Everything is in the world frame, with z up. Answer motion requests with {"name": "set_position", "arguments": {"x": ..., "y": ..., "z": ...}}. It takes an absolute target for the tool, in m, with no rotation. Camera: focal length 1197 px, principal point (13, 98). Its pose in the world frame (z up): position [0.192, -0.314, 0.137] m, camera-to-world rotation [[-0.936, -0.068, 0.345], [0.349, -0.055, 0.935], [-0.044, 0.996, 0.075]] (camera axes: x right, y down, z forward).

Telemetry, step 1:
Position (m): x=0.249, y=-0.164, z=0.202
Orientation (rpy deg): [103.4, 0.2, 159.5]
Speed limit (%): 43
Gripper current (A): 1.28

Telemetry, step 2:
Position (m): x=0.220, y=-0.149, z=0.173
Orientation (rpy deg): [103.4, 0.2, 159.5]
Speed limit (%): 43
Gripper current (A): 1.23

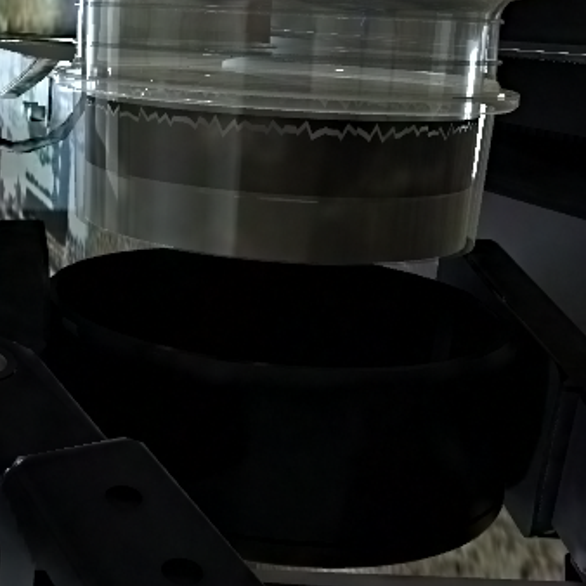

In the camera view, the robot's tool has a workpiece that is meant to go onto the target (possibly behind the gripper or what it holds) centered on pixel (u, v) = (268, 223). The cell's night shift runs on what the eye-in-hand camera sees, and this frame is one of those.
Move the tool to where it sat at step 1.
{"name": "set_position", "arguments": {"x": 0.249, "y": -0.164, "z": 0.202}}

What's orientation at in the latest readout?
[103.4, 0.2, 159.5]
